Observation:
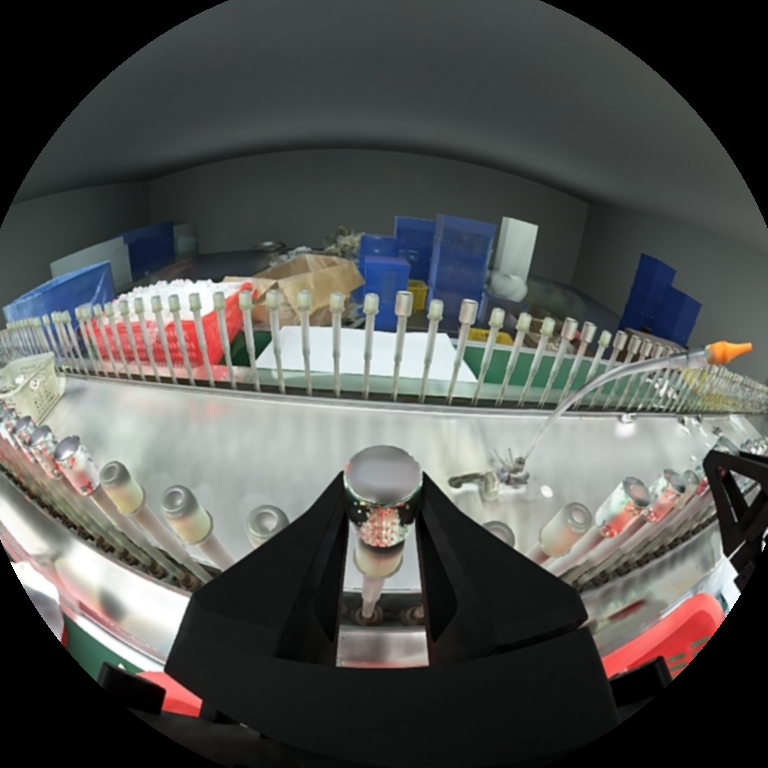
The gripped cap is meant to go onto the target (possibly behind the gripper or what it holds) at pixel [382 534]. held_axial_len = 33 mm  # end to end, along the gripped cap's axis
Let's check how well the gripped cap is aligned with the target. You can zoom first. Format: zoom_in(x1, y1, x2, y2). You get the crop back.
zoom_in(320, 460, 460, 600)
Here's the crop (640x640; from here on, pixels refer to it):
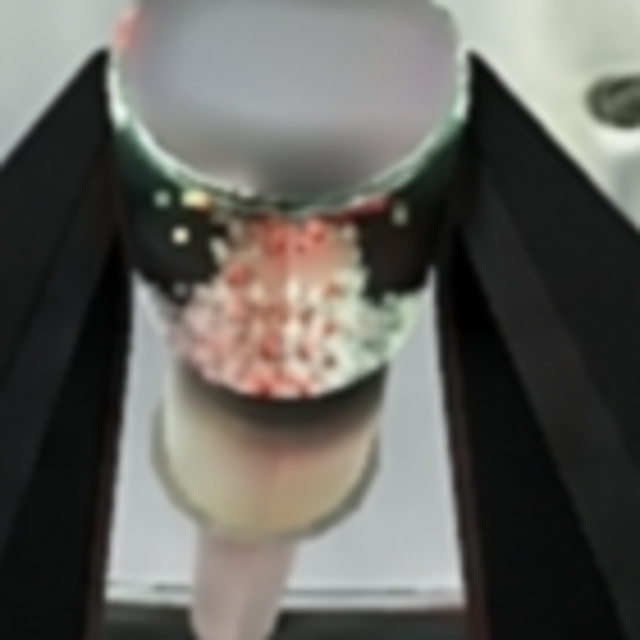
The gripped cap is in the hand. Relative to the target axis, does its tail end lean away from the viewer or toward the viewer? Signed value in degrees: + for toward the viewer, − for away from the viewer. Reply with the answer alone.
1
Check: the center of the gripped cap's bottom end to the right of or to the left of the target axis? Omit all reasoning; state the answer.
left
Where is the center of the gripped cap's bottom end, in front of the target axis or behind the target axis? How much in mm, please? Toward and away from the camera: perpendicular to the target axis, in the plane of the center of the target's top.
behind, 4.6 mm
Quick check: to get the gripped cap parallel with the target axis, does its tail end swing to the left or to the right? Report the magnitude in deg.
right, 4 degrees
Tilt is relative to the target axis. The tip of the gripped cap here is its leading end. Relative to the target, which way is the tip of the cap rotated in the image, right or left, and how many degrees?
Right, 4 degrees
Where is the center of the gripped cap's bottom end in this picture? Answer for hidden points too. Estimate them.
(283, 267)
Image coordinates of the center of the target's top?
(284, 340)
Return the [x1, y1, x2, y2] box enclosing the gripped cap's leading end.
[138, 150, 427, 397]
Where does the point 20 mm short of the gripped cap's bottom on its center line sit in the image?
(286, 149)
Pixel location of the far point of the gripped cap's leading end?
(304, 151)
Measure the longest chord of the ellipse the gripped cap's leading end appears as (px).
289 px
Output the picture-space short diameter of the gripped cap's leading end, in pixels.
246 px
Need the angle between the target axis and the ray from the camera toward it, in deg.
25 degrees
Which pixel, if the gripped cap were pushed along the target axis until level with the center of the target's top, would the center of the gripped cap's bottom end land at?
(278, 295)
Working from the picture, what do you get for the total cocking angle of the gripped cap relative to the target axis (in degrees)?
4 degrees
